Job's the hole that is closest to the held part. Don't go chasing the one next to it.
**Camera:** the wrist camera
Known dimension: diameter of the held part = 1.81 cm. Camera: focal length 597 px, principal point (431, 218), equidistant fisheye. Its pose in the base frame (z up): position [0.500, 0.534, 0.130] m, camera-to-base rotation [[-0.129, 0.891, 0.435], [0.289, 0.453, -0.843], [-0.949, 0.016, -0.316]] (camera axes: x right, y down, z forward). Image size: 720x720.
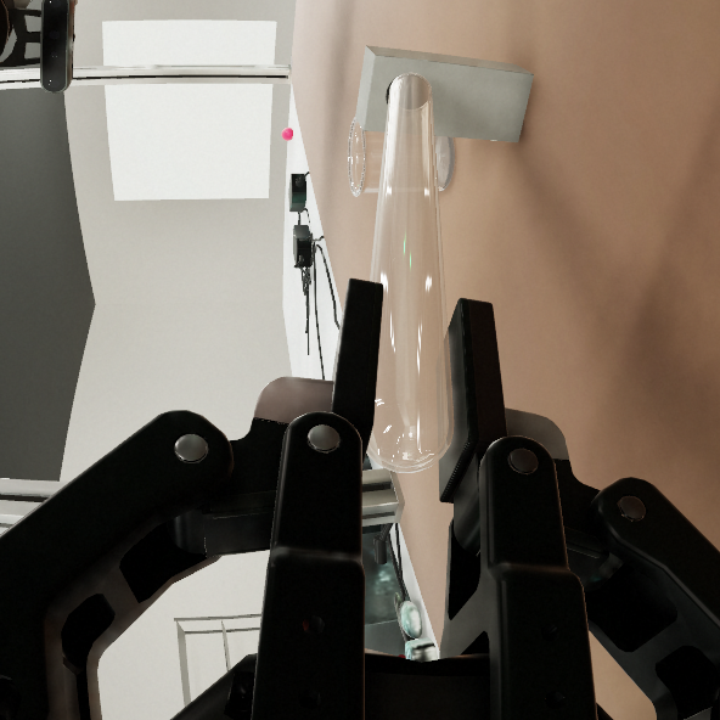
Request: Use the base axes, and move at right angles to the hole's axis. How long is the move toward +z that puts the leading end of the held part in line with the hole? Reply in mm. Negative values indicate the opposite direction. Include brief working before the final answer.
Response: Move to the right ≈ -0.6 mm, along [-0.14, 0.00, -0.99]
Move toward the bottom of the picture ≈ 2.0 mm, along [0.99, 0.00, -0.14]
z: -0.6 × -0.99 + 2.0 × -0.14 = 0.3 mm
=> 0.3
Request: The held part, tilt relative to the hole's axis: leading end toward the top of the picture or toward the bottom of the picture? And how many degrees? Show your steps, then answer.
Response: Leading end at (410, 92)
50 mm back along its center line: (409, 142)
If it were straight, that would be at (447, 130)
The difference has a component of 10.1 px toward the bottom of the picture
At about 2.67 px/mm, that's 10.1 / 2.67 = 3.8 mm
Its tail end leans asin(3.8 / 50) = 4° that way, so its leading end points toward the top of the picture
=> 4 degrees up
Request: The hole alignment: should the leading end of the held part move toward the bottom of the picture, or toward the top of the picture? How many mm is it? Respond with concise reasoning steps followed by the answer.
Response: Leading end at (410, 92), hole at (407, 95)
Gap along the axis ≈ 2.7 mm
Pushed straight in, it lands at (408, 90)
Its miss has a component of 4.4 px toward the top of the picture
Scale that way ≈ 2.22 px/mm
Offset = 4.4 / 2.22 = 2.0 mm
=> 2.0 mm down
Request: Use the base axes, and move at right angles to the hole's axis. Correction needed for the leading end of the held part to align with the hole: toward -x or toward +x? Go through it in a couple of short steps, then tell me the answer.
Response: Move to the right ≈ -0.6 mm, along [-0.14, 0.00, -0.99]
Move toward the bottom of the picture ≈ 2.0 mm, along [0.99, 0.00, -0.14]
x: -0.6 × -0.14 + 2.0 × 0.99 = 2.1 mm
=> +x
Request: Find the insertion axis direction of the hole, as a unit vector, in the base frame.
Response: [0.00, -1.00, 0.00]
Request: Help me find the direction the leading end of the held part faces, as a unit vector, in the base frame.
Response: [-0.11, -0.96, -0.25]
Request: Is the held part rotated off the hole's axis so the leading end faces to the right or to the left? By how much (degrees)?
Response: 15 degrees right
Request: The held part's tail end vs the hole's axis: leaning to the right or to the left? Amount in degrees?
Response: 15 degrees left
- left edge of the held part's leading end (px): (389, 92)
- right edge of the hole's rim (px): (429, 93)
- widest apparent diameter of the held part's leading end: 42 px
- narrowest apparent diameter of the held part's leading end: 39 px
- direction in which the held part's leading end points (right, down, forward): [-0.02, -0.54, 0.84]
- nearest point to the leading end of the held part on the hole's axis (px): (409, 96)
